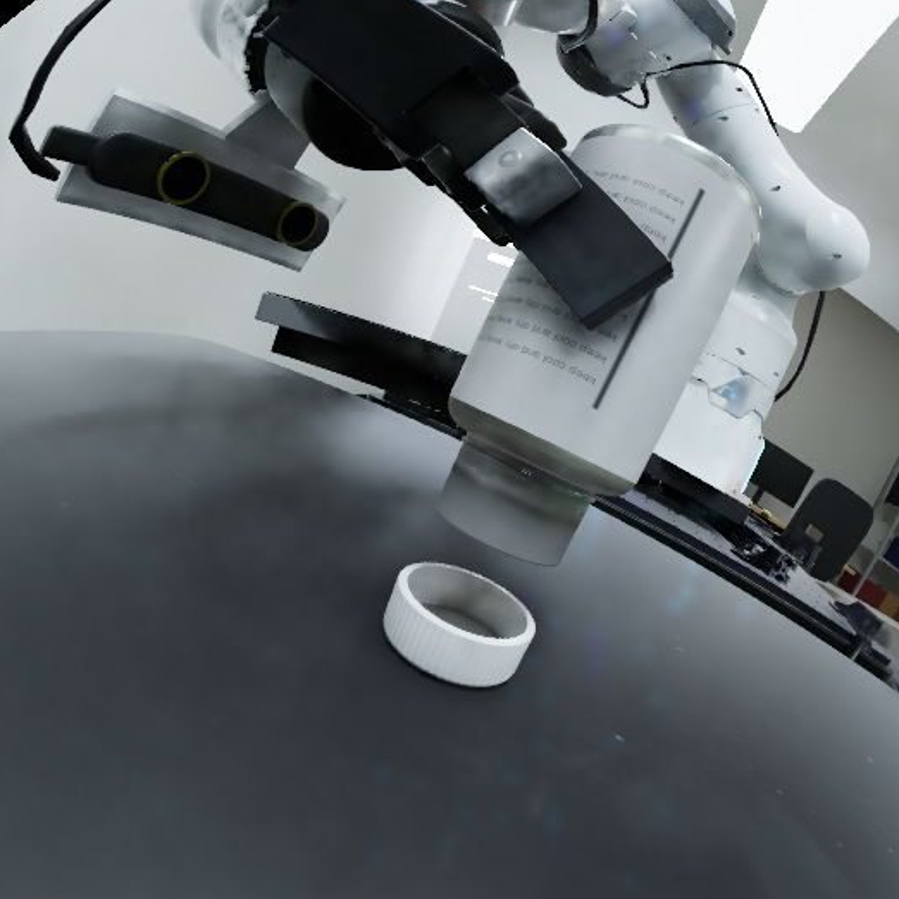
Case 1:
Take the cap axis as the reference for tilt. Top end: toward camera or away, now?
away
